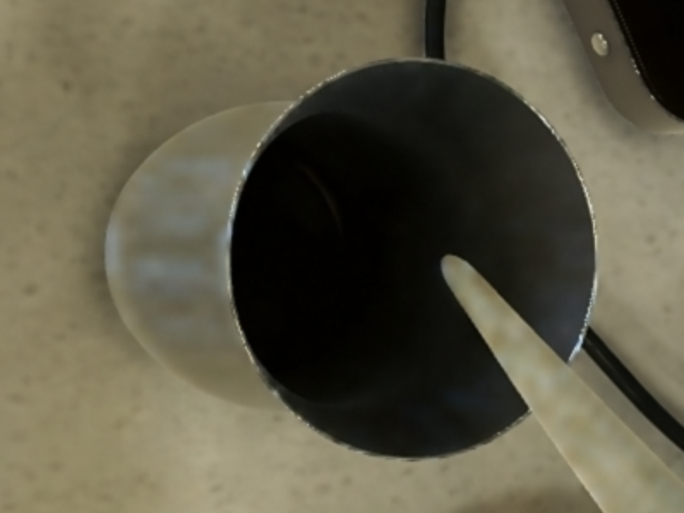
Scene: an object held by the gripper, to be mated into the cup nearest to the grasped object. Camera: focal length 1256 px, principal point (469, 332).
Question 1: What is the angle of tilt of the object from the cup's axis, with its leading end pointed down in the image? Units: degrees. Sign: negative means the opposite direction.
-8
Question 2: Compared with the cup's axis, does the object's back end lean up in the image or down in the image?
Down
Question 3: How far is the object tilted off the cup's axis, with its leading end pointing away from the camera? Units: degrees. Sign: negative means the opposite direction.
+17
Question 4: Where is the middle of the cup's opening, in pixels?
(424, 261)
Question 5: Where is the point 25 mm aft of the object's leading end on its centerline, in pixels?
(464, 280)
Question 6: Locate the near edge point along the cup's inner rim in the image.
(229, 256)
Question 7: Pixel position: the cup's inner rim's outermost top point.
(429, 61)
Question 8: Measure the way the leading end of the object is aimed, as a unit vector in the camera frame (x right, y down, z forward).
[-0.13, -0.19, 0.97]
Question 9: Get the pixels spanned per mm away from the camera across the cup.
4.6
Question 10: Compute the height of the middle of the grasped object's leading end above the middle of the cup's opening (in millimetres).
12.2
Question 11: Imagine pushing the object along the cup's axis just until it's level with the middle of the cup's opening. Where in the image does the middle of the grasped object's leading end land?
(423, 260)
